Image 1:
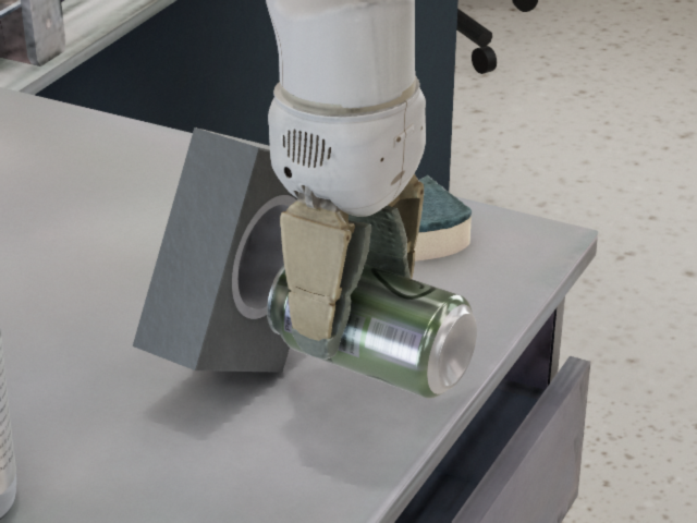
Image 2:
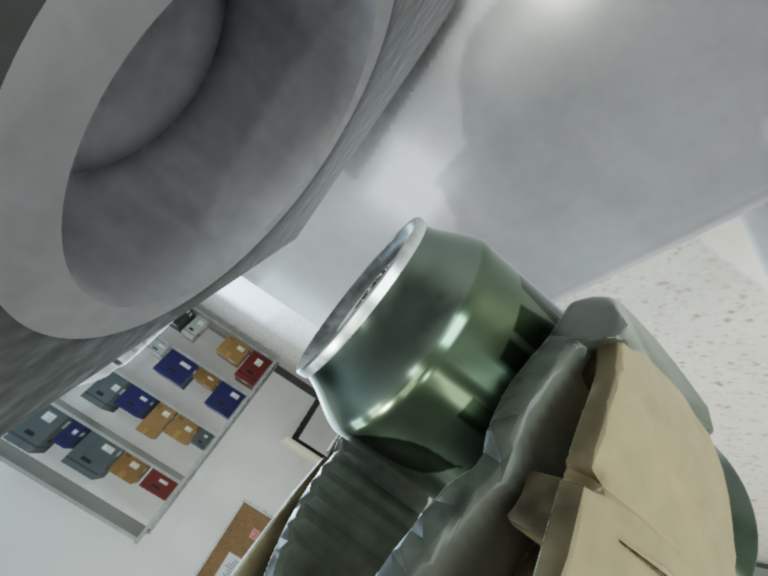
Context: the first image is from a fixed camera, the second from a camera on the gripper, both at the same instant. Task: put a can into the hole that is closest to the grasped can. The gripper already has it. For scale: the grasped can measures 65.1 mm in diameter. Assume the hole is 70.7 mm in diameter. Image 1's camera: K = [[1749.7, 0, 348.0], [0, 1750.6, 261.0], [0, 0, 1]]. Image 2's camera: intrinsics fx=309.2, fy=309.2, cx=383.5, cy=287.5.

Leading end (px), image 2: [356, 290]
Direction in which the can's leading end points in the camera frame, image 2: [-0.77, -0.62, -0.15]
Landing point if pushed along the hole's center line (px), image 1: [249, 279]
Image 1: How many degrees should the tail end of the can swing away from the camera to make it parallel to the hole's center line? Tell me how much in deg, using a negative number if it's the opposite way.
0
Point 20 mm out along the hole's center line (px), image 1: [295, 266]
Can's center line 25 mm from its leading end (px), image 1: [323, 305]
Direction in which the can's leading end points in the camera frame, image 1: [-0.84, -0.28, 0.46]
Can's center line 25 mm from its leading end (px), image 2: [423, 343]
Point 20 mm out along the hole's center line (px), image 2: [342, 228]
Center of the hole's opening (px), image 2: [261, 162]
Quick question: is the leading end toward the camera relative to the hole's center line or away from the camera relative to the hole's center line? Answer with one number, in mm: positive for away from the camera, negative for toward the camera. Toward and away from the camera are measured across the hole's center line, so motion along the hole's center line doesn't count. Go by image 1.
-16.1
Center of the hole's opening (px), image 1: [270, 257]
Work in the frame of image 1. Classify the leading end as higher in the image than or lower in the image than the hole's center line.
Lower
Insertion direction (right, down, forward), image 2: [-0.77, -0.62, -0.16]
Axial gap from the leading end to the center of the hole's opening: 32.0 mm
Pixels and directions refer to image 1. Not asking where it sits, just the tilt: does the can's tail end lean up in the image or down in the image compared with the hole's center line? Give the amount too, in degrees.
0 degrees
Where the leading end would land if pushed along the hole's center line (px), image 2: [260, 215]
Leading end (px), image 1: [290, 293]
